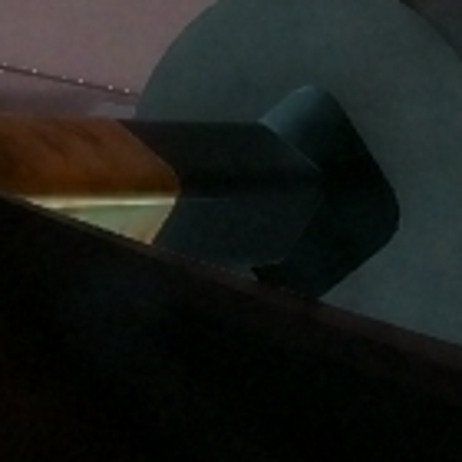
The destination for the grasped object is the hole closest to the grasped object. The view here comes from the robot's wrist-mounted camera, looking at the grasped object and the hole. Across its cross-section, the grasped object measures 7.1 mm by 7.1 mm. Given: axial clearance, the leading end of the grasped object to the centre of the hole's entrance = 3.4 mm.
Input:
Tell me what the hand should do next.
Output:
Swing the grasped object's tail end 5° further from the camera, pivoting on its leading end. Turn it 19° clockwise, as seen from its tail end. Then push it straight in.
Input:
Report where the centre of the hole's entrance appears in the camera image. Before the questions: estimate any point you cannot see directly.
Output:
(301, 197)
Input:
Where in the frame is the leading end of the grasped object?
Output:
(268, 192)
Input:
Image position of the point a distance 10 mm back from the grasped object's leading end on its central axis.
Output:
(186, 195)
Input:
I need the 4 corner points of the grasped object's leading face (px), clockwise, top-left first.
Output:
(256, 112), (339, 180), (280, 274), (199, 204)
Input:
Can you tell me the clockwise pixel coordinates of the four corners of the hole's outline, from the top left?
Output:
(196, 173), (318, 69), (414, 223), (284, 326)
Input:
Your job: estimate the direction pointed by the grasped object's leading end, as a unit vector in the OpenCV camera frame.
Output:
[0.52, 0.13, 0.84]
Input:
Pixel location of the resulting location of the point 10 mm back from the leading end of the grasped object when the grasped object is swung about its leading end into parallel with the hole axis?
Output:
(173, 197)
